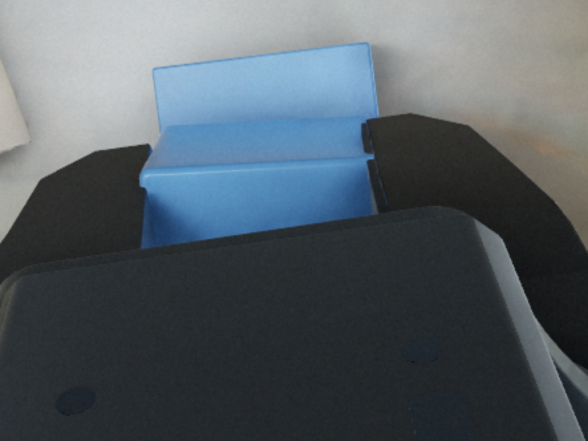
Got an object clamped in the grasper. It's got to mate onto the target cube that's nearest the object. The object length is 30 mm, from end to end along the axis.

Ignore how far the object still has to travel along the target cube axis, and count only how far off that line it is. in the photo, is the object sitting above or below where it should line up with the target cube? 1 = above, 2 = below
2
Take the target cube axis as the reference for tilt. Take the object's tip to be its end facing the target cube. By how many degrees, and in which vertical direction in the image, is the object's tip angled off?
5.3° up
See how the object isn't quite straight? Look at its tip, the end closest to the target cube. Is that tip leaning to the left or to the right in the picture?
Left
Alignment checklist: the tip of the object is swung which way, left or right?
left
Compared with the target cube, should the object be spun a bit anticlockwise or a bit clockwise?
anticlockwise
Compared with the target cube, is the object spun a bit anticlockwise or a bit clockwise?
clockwise
